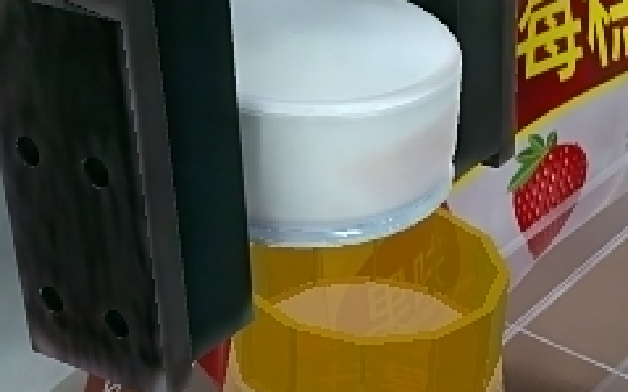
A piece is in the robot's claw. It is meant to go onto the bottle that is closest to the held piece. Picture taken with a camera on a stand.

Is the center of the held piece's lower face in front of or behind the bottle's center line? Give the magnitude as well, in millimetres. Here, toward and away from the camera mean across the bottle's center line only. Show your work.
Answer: Bottom at x=293, y=165, bottle at x=371, y=264
Gap along the axis ≈ 7.5 mm
Pushed straight on, it lands at x=292, y=218
Its miss has a component of 42.3 px away from the viewer
Scale that way ≈ 4.28 px/mm
Offset = 42.3 / 4.28 = 9.9 mm
=> 9.9 mm behind
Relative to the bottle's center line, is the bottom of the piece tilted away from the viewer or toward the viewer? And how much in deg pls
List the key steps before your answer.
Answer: Bottom at x=293, y=165
10 mm back along its center line: x=296, y=90
If it were straight, that would be at x=294, y=90
The difference has a component of 0.1 px away from the viewer
At about 3.7 px/mm, that's 0.1 / 3.7 = 0.0 mm
Its tail end leans asin(0.0 / 10) = 0° that way
=> 0°
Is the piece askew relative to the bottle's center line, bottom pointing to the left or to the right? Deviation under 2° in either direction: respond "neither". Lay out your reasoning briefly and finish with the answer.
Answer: Bottom at x=293, y=165
10 mm back along its center line: x=296, y=90
If it were straight, that would be at x=294, y=90
The difference has a component of 1.6 px to the right
At about 8.53 px/mm, that's 1.6 / 8.53 = 0.2 mm
Its tail end leans asin(0.2 / 10) = 1° that way, so its bottom points to the left
=> neither
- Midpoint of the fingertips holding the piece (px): x=303, y=253
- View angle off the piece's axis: 62°
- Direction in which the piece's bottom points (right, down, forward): [-0.09, 0.83, 0.56]
